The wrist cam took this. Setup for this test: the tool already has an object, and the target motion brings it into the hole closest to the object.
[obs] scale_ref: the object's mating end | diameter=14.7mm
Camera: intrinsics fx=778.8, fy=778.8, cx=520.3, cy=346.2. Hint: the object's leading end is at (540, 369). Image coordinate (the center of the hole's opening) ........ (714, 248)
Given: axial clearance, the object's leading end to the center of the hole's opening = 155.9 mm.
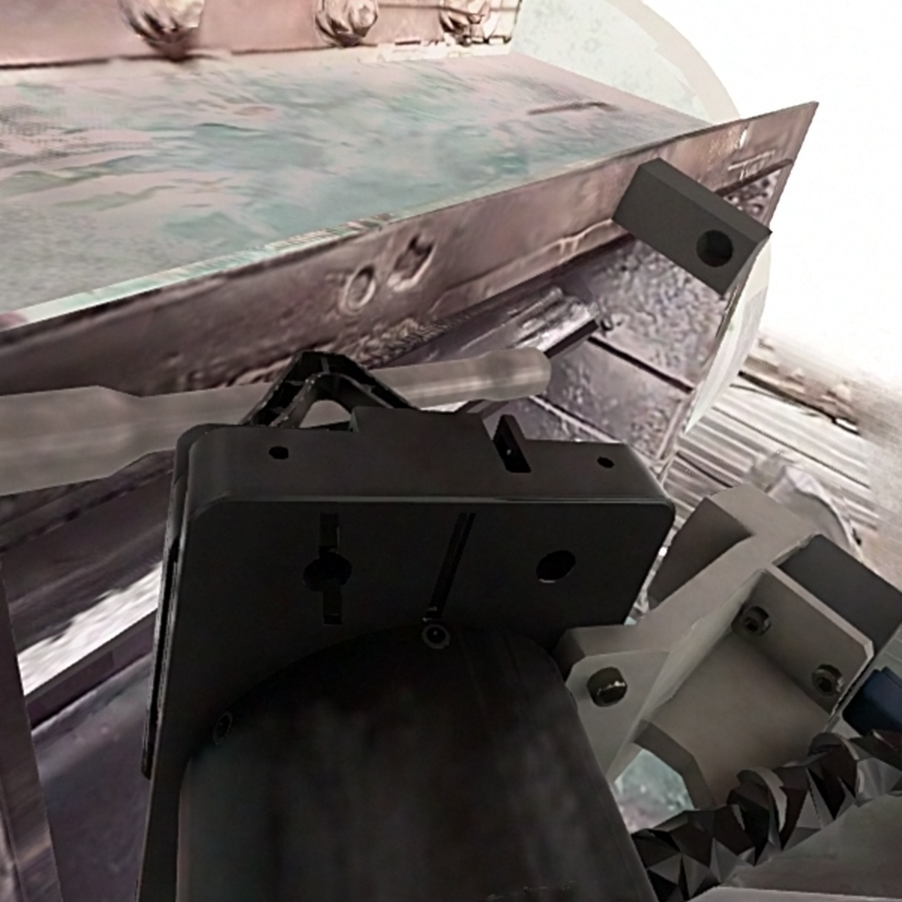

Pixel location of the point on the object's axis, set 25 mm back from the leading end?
(475, 378)
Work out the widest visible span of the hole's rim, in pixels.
39
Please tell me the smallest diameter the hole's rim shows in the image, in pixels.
36
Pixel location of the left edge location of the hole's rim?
(696, 245)
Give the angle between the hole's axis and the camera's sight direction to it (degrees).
23.8
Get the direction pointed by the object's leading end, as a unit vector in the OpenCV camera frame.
[0.76, -0.08, 0.65]
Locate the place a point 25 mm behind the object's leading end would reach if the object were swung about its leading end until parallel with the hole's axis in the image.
(494, 401)
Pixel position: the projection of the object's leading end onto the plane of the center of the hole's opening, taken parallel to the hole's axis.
(714, 248)
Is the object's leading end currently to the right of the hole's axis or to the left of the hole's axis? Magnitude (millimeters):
0 mm
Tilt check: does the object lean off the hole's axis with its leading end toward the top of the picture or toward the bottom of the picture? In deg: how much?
10.4° down
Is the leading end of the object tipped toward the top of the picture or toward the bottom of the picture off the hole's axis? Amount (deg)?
10.4° down
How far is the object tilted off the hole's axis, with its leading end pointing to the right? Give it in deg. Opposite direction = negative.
17.6
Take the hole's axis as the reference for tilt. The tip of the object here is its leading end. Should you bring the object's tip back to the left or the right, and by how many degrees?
The left, 17.6°
